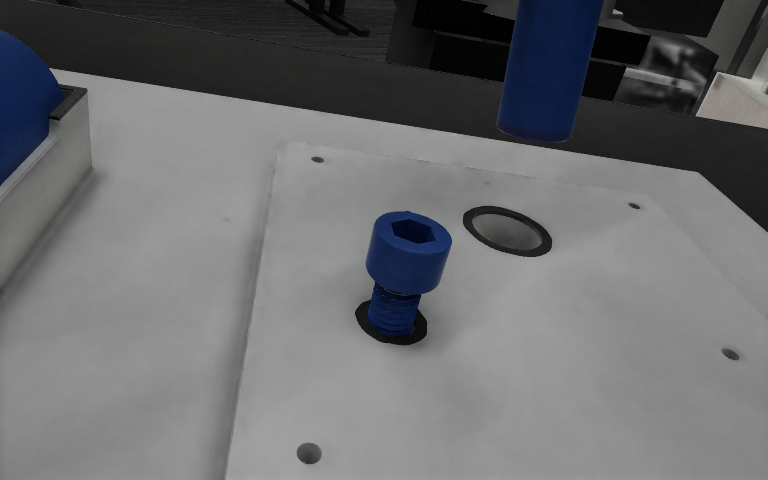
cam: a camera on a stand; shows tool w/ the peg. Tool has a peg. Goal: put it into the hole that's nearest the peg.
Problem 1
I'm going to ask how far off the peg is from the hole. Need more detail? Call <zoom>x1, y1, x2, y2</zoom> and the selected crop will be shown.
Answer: <zoom>340, 0, 710, 370</zoom>
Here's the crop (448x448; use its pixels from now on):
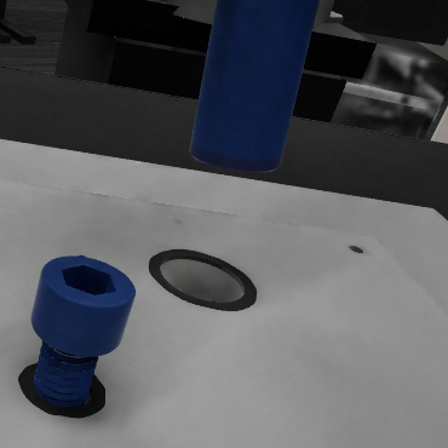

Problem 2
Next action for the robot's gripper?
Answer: Swing the peg's top 7 deg right and 4 deg toward the camera, pivoting on its bottom. Move the peg 2 mm right. Then push it straight in.
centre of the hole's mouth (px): (202, 277)
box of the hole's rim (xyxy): [160, 255, 244, 302]
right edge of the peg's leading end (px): (279, 168)
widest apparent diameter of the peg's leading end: 92 px
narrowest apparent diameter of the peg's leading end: 22 px
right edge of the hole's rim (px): (244, 292)
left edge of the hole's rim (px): (160, 263)
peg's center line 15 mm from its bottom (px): (251, 74)
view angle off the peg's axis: 76 deg
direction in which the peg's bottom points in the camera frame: [-0.10, 0.90, 0.43]
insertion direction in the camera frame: [-0.20, 0.83, 0.52]
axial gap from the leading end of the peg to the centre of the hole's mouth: 25 mm
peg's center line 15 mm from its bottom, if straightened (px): (262, 78)
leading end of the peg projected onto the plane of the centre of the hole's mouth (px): (192, 275)
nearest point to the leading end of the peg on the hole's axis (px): (243, 162)
